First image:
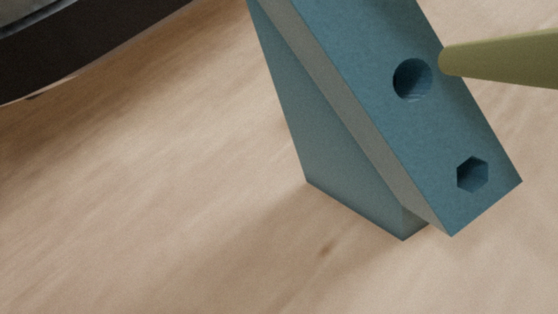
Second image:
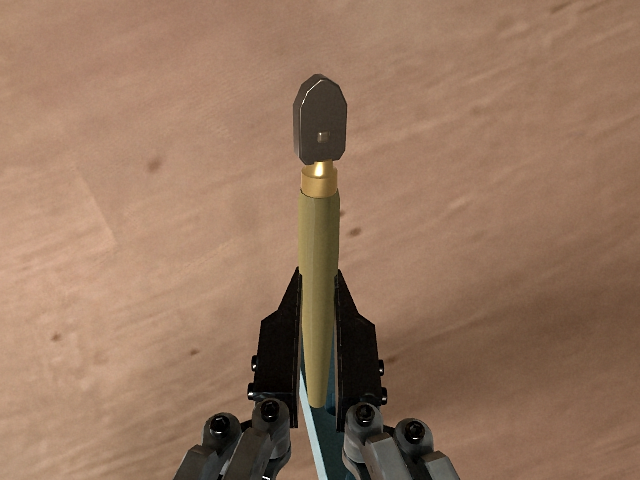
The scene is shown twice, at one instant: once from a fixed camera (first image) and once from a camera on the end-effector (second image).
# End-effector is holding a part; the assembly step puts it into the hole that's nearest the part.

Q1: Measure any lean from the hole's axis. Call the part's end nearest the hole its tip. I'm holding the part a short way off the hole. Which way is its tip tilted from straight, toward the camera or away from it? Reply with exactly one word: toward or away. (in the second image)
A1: toward
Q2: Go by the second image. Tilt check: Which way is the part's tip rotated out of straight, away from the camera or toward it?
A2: The tip is rotated 4° toward the camera.
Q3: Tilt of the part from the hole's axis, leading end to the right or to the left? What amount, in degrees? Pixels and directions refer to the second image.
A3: 1° left
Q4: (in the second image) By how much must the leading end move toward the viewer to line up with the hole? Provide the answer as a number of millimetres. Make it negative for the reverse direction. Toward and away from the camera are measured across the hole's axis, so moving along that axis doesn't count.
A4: -1.9
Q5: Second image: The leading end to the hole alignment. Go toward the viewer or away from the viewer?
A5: Away
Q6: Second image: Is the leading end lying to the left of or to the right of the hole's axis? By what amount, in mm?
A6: 9.7 mm left
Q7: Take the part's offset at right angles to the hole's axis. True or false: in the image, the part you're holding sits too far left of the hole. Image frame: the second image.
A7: True
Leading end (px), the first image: [451, 59]
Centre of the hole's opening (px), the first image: [412, 79]
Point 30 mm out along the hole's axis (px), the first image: [479, 76]
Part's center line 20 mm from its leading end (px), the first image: [503, 59]
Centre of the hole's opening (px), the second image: [337, 403]
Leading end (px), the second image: [317, 400]
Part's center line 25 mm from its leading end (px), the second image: [317, 365]
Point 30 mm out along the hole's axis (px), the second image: [338, 366]
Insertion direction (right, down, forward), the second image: [0.01, 0.78, 0.63]
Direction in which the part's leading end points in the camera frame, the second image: [-0.01, 0.82, 0.57]
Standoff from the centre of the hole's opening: 6.1 mm
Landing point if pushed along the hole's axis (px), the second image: [317, 407]
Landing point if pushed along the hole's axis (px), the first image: [439, 61]
